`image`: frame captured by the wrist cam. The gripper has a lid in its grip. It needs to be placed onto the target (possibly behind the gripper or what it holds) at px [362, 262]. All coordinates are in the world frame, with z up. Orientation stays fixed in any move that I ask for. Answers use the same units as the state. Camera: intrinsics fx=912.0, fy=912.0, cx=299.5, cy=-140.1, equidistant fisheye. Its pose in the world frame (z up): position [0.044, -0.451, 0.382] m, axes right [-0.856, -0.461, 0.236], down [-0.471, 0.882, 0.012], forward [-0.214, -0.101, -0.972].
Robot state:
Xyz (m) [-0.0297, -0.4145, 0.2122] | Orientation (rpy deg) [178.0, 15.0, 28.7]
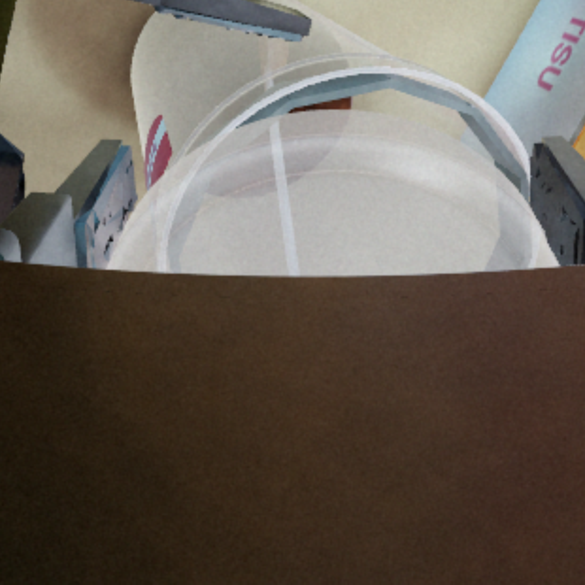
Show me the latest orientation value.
[178.0, 15.0, 28.7]

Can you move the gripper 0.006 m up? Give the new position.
[-0.0297, -0.4145, 0.2182]

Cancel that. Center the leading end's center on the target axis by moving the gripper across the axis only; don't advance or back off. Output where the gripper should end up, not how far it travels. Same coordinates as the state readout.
[-0.0384, -0.4242, 0.2122]
